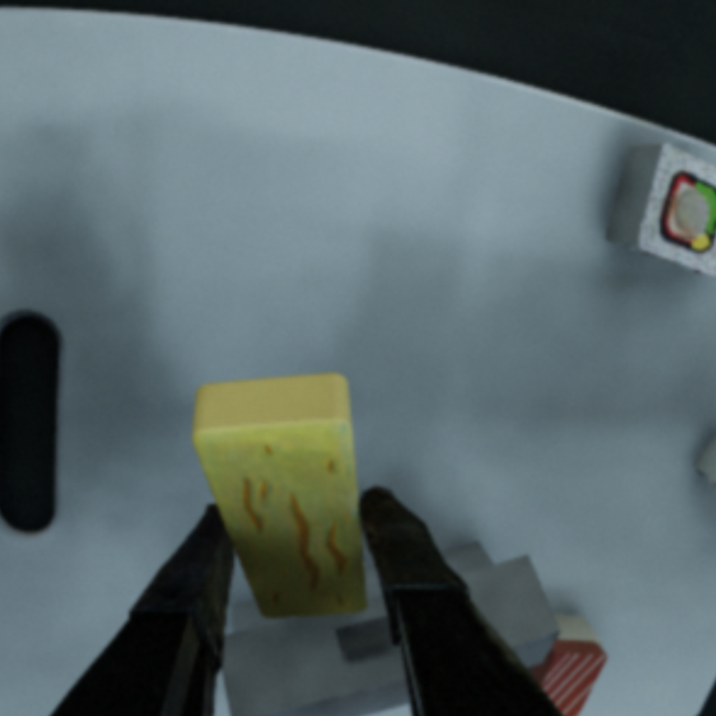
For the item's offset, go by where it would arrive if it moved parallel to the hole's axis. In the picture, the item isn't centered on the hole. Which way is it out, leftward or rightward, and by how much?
Leftward, 17 mm
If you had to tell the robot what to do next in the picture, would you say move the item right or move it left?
I'd say move it right.
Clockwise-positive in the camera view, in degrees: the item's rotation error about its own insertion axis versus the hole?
11°
